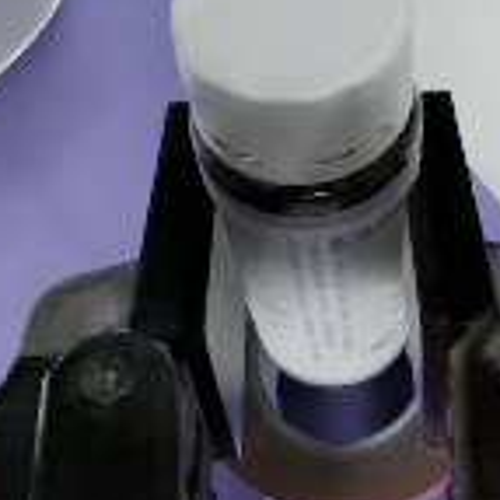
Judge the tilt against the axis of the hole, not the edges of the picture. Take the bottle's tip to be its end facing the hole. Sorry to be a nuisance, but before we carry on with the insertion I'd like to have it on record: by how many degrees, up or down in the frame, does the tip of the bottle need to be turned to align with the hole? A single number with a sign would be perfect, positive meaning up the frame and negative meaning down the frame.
+5°
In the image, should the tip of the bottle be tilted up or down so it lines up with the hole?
up
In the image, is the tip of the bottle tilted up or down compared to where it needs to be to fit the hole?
down
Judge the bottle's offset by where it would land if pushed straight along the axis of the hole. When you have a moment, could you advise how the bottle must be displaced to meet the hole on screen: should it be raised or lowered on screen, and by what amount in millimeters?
Lowered, 4.3 mm
